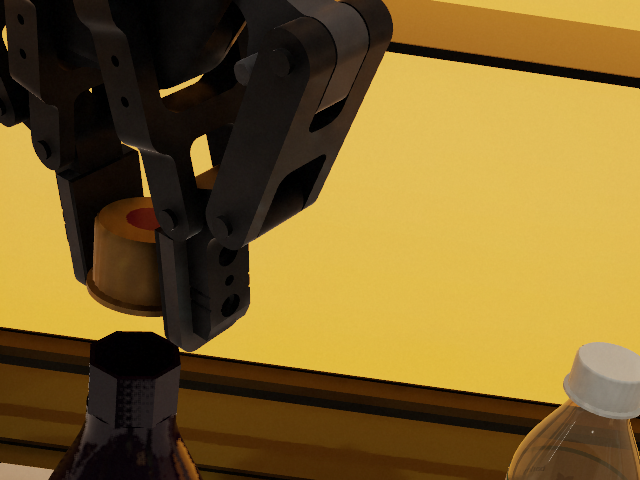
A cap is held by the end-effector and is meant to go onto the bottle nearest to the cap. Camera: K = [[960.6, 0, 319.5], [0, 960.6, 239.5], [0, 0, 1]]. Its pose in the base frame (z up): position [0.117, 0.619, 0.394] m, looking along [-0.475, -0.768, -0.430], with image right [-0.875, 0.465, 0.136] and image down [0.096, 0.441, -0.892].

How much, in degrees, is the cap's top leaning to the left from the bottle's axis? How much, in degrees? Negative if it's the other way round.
0
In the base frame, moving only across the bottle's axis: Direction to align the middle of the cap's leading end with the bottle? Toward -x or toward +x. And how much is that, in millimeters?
3.2 mm +x
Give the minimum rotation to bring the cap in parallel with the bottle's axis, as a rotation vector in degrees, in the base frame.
[0, 0, 0]
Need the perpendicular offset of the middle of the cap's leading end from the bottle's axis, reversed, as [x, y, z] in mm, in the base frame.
[3.2, 1.5, 0.0]
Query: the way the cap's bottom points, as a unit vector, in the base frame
[0.00, 0.00, -1.00]
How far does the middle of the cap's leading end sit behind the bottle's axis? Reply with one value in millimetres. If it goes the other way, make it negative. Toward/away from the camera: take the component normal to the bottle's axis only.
+2.6
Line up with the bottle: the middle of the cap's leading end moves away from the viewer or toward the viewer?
Toward
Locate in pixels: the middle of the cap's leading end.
(149, 285)
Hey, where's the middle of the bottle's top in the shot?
(135, 353)
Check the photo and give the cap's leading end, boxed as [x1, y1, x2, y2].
[86, 257, 209, 317]
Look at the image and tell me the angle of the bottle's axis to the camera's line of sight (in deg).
57
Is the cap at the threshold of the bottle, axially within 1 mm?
No
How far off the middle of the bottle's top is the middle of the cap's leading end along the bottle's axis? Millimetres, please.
20.4 mm
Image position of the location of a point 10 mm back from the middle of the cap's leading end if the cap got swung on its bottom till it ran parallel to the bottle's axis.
(151, 252)
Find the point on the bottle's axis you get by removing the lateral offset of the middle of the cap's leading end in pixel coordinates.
(139, 289)
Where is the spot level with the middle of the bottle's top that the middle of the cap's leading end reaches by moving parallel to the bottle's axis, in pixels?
(144, 349)
